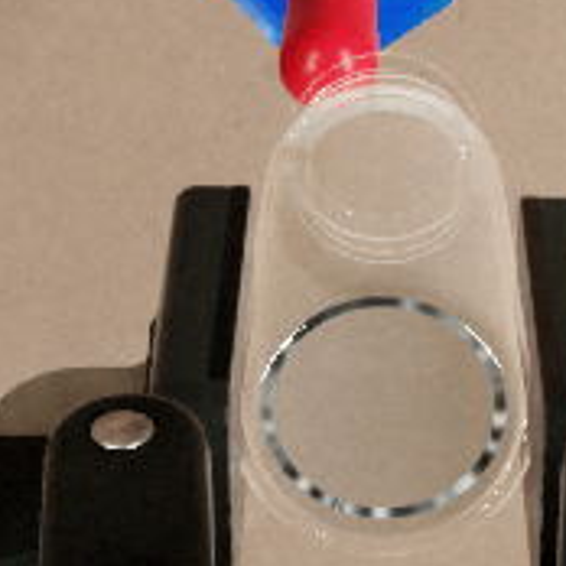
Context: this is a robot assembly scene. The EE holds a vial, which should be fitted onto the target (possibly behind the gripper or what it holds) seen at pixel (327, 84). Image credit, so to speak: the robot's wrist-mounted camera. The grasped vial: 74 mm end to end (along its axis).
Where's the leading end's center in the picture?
[383, 143]

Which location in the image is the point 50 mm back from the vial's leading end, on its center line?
[383, 313]

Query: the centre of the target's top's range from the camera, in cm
25.1 cm

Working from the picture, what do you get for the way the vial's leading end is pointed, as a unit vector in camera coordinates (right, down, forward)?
[0.01, -0.31, 0.95]

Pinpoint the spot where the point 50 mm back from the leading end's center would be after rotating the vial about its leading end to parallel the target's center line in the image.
[382, 409]

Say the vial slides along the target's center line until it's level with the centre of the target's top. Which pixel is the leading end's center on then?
[383, 97]

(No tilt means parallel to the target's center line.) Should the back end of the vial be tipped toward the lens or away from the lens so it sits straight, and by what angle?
Away from the lens, 12°

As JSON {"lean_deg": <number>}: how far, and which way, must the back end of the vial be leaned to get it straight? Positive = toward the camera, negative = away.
{"lean_deg": -12}

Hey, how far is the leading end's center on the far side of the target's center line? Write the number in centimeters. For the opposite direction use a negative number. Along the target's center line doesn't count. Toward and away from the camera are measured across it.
0.2

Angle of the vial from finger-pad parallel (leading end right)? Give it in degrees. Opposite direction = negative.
0

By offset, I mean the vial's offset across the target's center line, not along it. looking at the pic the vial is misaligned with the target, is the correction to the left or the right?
to the left
